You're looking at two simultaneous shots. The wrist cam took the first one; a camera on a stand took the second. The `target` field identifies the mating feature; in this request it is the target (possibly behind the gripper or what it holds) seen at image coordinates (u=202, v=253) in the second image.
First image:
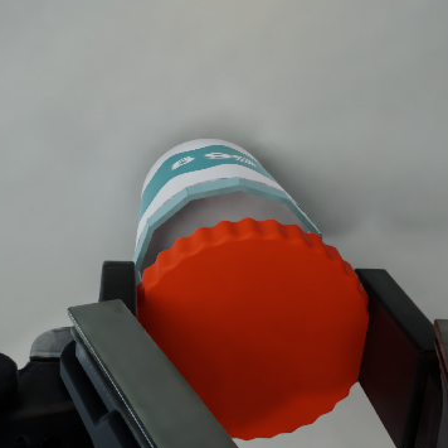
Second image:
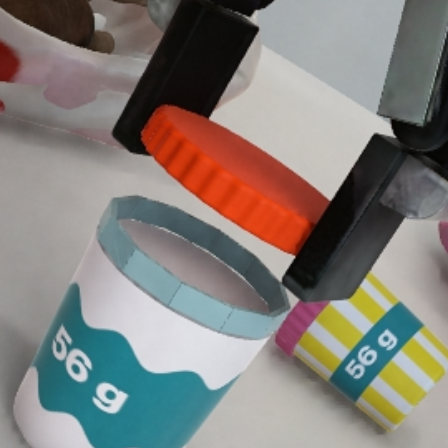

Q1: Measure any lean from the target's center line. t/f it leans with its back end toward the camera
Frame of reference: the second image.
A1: false
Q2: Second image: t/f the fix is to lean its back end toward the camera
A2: true
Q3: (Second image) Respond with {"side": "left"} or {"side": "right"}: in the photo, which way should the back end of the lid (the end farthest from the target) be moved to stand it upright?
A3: {"side": "left"}
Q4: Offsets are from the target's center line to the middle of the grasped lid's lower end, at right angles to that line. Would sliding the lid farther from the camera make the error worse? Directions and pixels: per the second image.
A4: Yes
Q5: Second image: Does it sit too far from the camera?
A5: Yes.
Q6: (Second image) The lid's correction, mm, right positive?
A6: -0.8 mm
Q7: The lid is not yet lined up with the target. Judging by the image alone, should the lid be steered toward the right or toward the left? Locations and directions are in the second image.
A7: Toward the left
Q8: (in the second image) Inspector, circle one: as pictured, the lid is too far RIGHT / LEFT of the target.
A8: Right
